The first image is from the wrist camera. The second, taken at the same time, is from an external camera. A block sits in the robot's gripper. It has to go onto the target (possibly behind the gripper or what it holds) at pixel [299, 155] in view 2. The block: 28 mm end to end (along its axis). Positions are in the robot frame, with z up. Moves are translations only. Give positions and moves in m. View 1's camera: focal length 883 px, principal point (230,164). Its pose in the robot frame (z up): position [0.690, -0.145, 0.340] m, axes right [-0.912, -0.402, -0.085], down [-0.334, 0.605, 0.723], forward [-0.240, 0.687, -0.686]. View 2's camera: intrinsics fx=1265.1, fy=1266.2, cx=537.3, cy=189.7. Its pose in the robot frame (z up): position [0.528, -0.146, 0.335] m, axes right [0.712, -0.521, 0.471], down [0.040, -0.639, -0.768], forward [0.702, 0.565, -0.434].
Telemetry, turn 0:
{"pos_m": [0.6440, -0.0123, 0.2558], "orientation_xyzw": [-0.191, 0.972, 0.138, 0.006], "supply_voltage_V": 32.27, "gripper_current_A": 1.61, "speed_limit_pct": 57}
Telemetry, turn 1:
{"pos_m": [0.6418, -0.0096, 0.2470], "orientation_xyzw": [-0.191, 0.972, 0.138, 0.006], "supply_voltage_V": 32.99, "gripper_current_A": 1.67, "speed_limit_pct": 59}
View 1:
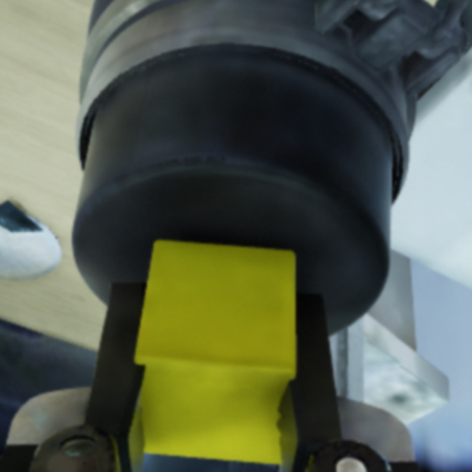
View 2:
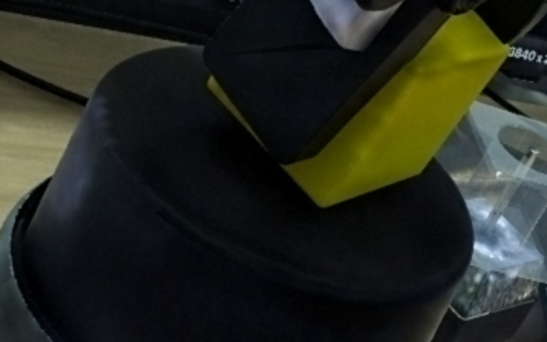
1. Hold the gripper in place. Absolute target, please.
[0.6418, -0.0096, 0.2470]
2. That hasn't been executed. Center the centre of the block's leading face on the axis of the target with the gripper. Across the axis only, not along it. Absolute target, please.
[0.6412, -0.0093, 0.2470]
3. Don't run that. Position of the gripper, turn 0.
[0.6440, -0.0123, 0.2558]
